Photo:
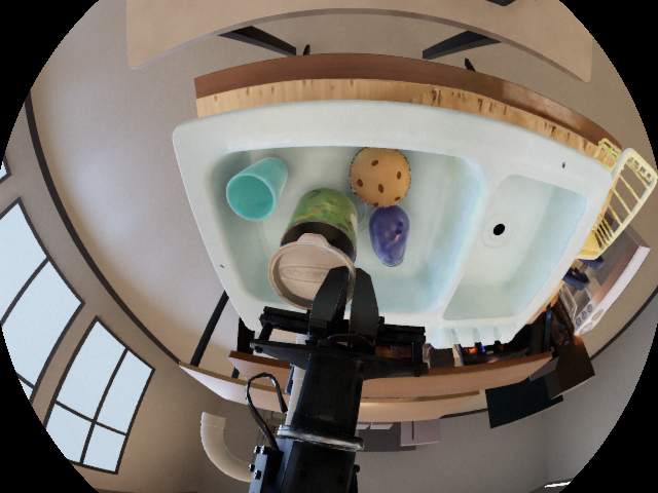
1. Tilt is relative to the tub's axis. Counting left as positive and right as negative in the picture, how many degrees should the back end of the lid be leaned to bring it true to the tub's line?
-3.0°

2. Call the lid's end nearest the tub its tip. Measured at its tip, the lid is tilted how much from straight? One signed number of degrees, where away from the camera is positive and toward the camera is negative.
+8.8°

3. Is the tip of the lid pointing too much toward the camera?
No

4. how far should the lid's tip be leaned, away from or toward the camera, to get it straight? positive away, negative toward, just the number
-8.8°
